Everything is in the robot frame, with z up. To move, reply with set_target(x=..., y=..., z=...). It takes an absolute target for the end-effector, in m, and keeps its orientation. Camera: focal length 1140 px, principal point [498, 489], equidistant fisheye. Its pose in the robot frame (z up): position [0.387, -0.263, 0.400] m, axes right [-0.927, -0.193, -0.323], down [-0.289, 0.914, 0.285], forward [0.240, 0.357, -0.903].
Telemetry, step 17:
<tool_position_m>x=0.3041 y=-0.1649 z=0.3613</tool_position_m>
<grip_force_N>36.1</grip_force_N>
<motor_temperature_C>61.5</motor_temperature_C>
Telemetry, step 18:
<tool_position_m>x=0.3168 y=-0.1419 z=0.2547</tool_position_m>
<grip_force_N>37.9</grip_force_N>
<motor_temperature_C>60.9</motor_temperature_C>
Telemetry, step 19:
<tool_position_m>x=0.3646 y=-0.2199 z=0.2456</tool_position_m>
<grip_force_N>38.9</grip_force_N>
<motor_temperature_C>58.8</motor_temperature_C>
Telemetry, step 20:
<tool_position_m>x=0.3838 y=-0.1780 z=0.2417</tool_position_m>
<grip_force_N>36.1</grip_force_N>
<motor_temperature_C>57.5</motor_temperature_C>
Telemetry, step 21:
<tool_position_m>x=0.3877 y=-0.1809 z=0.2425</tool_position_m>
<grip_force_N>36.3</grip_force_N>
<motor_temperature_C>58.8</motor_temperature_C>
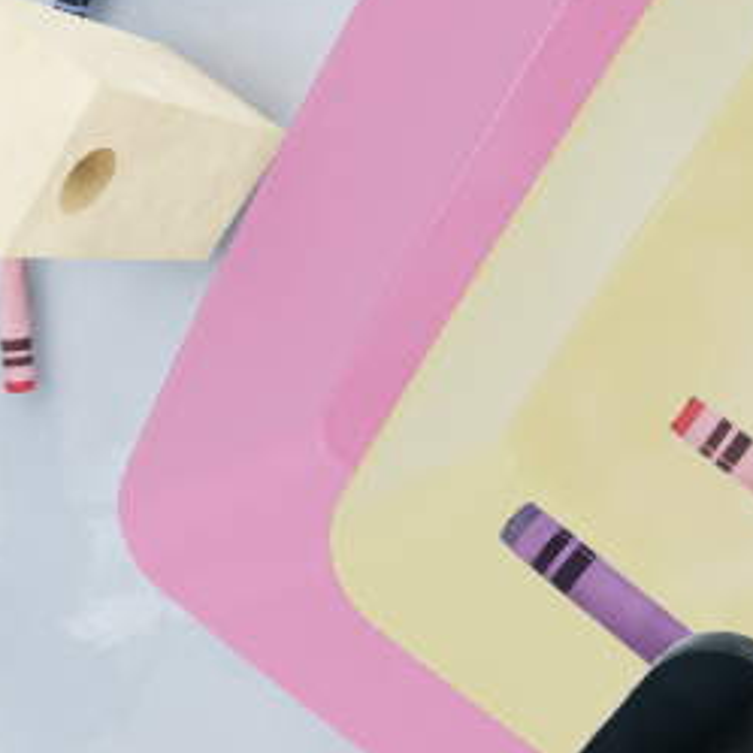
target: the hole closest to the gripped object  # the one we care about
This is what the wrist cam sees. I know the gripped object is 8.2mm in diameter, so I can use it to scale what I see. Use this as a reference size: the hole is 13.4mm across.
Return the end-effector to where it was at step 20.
set_target(x=0.3838, y=-0.1780, z=0.2417)
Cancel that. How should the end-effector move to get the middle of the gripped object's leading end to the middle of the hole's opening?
set_target(x=0.4726, y=-0.2179, z=0.2456)
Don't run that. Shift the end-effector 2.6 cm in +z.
set_target(x=0.3877, y=-0.1809, z=0.2685)
